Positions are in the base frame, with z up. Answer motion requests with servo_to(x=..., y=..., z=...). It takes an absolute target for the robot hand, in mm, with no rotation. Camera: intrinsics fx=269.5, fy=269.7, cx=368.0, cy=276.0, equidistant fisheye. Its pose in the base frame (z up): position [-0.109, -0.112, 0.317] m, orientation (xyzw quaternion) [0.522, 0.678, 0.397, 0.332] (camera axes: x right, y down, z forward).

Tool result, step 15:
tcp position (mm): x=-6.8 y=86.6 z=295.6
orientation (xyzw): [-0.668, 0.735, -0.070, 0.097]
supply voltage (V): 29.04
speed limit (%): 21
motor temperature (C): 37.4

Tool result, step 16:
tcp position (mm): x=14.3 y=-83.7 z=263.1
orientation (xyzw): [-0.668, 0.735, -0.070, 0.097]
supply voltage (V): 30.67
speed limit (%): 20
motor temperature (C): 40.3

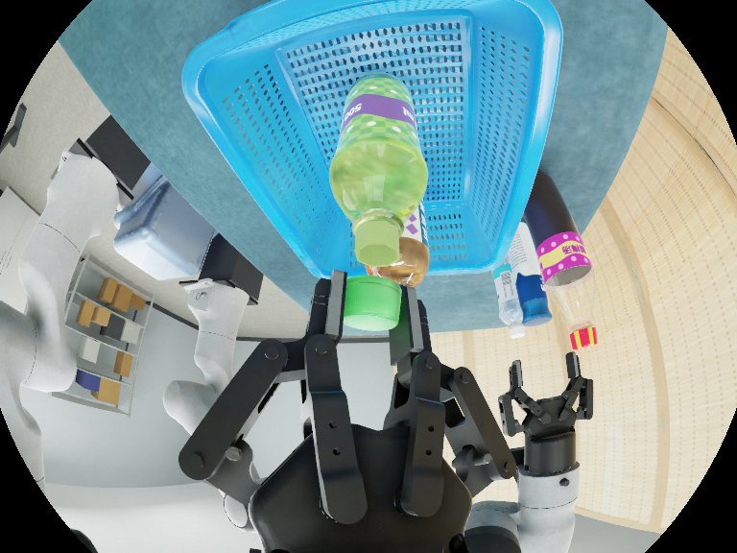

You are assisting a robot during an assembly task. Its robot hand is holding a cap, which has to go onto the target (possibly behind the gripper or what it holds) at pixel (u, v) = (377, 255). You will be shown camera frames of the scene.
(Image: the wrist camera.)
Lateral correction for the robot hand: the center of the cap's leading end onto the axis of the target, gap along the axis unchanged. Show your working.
Now at x=14.3 y=-83.7 z=263.1
Move by x=-2.7 y=2.1 z=0.0
x: 14.3 - 2.7 = 11.6
y: -83.7 + 2.1 = -81.6
z: 263.1 + 0.0 = 263.1
Final answer: servo_to(x=11.6, y=-81.6, z=263.1)
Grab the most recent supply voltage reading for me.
30.67 V
